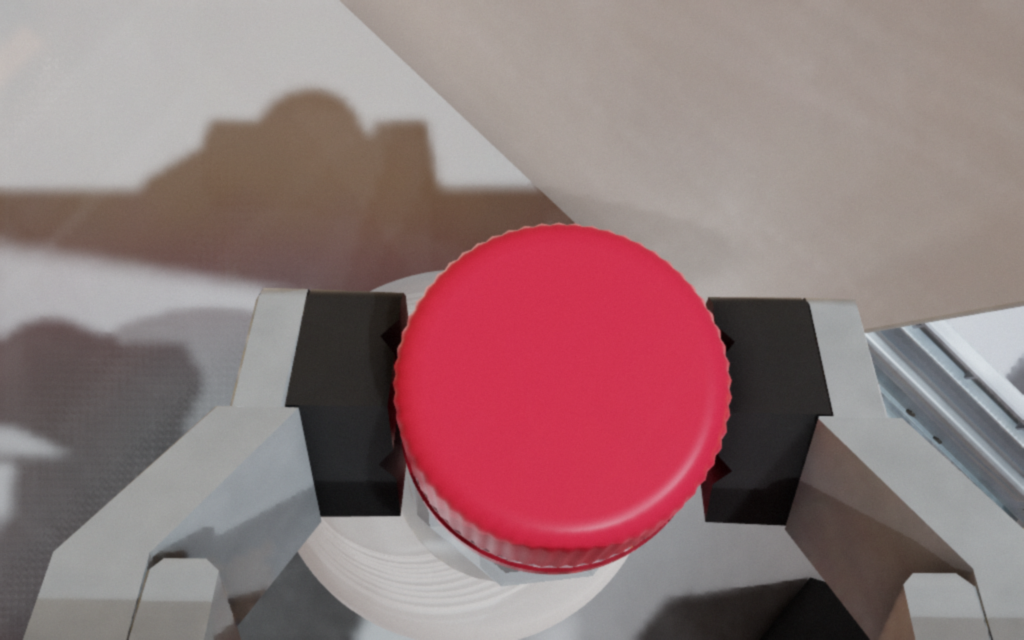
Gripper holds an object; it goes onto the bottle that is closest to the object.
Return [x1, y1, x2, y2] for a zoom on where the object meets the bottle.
[280, 120, 800, 640]
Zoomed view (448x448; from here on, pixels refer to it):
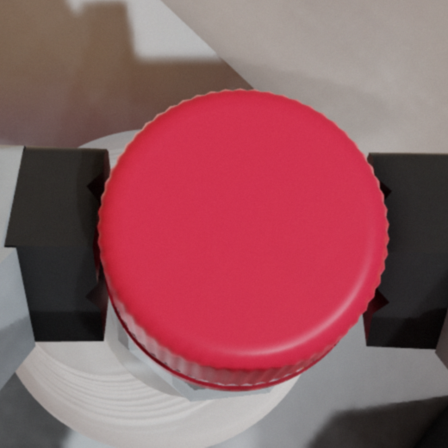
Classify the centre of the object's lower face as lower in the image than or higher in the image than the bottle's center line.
Higher
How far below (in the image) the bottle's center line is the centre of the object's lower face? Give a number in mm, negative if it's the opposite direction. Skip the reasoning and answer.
-5
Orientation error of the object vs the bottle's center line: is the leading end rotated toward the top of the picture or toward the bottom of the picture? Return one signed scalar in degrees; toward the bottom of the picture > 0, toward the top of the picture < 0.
+11
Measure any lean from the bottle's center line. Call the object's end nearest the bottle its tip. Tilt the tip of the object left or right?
Left
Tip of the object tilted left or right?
Right
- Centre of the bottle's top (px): [221, 300]
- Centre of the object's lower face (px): [233, 261]
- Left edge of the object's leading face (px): [105, 264]
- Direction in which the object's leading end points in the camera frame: [-0.02, 0.27, 0.96]
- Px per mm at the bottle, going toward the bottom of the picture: 7.9
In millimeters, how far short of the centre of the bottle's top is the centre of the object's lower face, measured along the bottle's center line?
Hard to tell when looking along the axis: roughly 0 to 9 mm. A look from the side would settle it.
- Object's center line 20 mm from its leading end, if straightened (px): [269, 260]
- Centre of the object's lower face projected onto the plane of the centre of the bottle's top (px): [227, 261]
